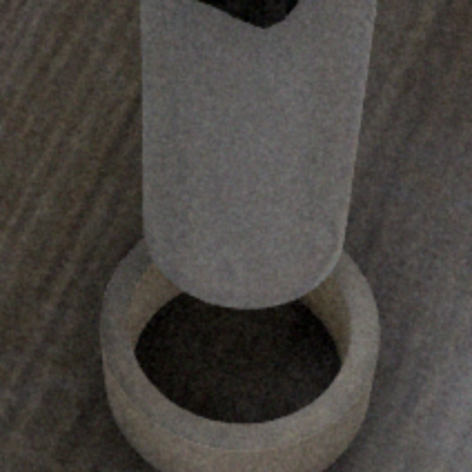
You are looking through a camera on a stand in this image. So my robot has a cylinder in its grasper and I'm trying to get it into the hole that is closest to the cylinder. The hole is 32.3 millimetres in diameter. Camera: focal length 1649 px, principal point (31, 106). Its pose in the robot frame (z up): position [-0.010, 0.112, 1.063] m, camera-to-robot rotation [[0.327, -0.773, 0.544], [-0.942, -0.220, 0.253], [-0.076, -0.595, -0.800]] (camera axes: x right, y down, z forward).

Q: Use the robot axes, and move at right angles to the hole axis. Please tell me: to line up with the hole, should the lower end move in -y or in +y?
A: -y

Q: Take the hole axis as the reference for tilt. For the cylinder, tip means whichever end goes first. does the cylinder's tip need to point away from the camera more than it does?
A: yes

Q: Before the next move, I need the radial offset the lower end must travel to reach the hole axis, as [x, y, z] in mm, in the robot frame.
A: [-11.3, -2.6, 0.0]

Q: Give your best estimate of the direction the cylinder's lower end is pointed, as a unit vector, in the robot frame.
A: [-0.09, -0.01, -1.00]

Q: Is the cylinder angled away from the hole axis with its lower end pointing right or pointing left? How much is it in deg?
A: 0 degrees

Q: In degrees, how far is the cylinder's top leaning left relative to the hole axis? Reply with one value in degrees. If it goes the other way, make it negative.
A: 0

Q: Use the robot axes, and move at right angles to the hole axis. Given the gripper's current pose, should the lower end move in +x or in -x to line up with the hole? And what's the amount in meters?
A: 0.0113 m -x

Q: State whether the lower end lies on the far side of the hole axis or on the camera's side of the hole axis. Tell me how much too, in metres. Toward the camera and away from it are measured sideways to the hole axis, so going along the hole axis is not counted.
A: 0.0116 m to the far side

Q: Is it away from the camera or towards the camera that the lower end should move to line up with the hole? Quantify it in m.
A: 0.0116 m towards
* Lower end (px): (243, 228)
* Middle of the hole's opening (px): (239, 322)
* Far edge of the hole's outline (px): (243, 228)
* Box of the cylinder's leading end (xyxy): [143, 152, 344, 311]
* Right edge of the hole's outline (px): (351, 329)
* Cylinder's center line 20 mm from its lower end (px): (248, 140)
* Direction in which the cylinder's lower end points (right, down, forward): [0.06, 0.67, 0.74]
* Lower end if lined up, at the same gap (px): (240, 296)
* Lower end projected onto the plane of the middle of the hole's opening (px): (241, 254)
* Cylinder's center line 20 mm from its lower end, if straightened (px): (247, 151)
